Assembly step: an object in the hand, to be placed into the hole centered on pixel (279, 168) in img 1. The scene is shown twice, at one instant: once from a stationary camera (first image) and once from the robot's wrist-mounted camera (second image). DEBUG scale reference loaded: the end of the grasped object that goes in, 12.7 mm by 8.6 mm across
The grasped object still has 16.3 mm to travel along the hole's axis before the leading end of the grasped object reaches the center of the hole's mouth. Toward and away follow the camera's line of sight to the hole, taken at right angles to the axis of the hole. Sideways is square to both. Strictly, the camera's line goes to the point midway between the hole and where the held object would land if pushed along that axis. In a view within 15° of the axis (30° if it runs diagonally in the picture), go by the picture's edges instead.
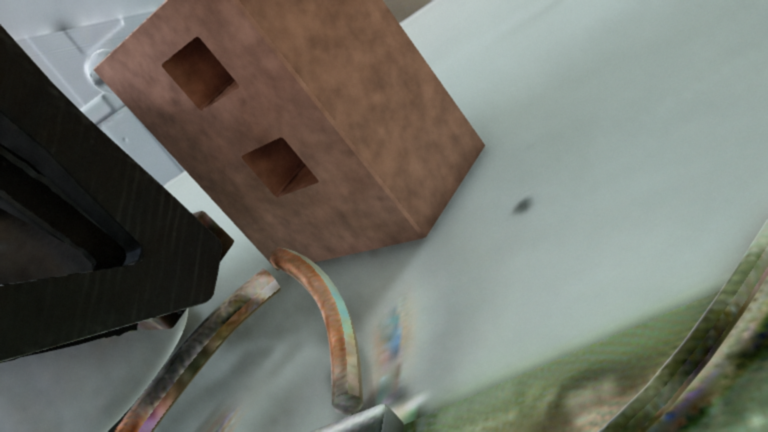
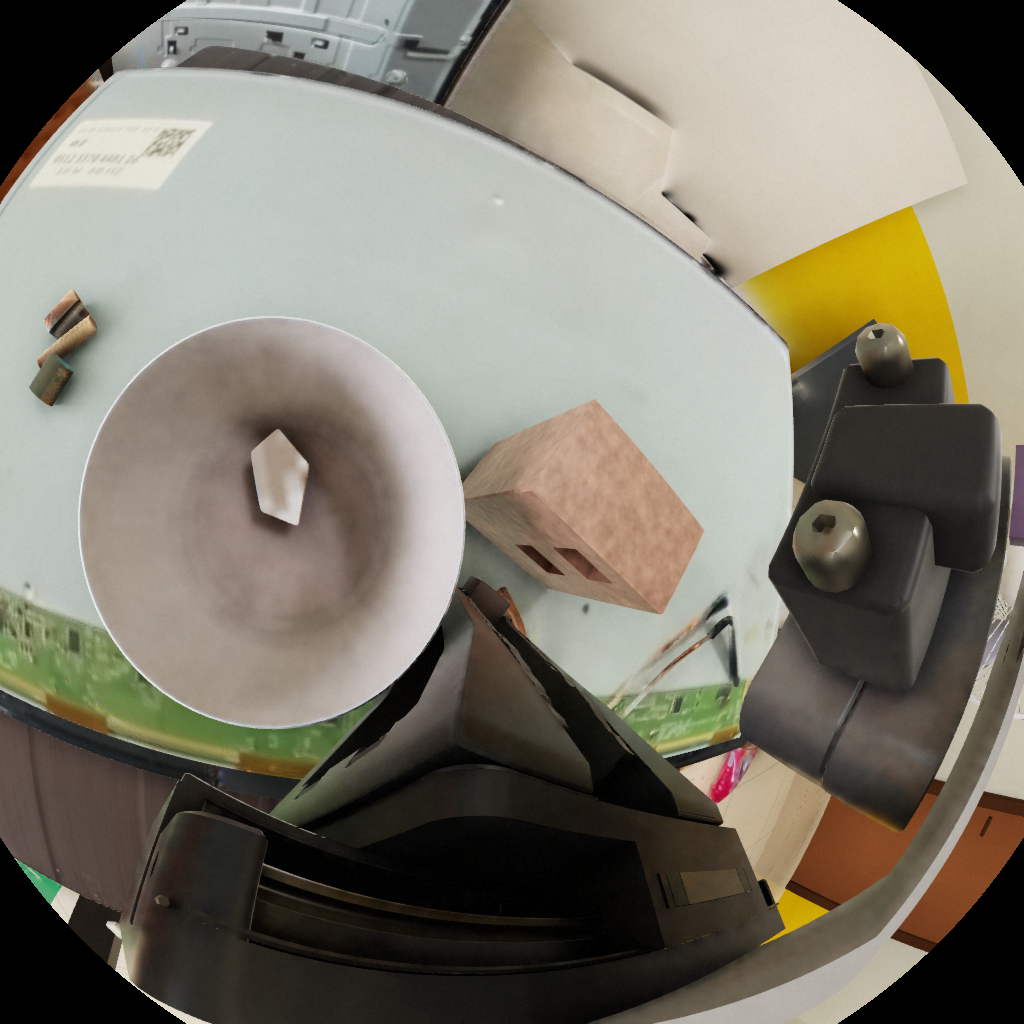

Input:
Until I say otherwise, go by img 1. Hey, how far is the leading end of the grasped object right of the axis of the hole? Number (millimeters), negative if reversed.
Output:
-3
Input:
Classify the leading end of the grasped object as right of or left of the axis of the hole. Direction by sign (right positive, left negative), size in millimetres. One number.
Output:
-3
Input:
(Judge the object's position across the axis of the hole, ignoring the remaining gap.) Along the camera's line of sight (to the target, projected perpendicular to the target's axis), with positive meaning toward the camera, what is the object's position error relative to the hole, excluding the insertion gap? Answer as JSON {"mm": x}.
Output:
{"mm": -8}
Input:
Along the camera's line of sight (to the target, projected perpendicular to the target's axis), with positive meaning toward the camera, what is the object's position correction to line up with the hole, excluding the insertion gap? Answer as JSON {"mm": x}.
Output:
{"mm": 8}
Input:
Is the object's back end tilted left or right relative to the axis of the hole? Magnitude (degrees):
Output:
4° right
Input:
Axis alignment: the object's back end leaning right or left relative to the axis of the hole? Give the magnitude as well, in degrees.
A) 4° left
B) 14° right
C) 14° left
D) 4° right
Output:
D
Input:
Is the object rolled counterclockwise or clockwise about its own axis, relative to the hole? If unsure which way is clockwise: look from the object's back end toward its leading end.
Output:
clockwise
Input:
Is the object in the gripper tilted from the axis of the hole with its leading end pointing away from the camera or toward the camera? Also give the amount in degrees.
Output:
1° toward
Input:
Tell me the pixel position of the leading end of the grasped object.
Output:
(204, 229)
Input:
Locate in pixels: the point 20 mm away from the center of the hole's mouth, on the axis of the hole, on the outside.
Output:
(215, 239)
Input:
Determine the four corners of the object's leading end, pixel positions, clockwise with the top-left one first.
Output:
(172, 218), (204, 208), (237, 240), (203, 247)
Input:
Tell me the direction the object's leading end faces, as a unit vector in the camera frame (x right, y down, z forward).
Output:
[0.43, -0.72, 0.55]
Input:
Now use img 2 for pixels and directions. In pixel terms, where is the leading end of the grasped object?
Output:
(491, 588)
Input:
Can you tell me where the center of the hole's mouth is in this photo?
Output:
(539, 559)
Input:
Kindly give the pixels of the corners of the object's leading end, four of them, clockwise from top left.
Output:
(471, 573), (481, 579), (512, 603), (500, 596)
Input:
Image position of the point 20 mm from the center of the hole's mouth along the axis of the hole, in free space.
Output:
(503, 613)
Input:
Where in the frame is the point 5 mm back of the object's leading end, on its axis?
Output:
(481, 602)
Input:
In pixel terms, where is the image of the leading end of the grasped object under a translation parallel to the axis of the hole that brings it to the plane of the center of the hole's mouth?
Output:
(522, 544)
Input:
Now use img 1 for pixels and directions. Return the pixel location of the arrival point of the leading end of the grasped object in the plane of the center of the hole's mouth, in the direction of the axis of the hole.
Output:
(254, 174)
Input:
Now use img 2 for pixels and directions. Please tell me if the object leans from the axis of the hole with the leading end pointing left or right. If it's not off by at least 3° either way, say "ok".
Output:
ok
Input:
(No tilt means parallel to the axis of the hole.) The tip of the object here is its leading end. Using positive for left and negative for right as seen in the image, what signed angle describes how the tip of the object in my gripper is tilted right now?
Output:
-2°
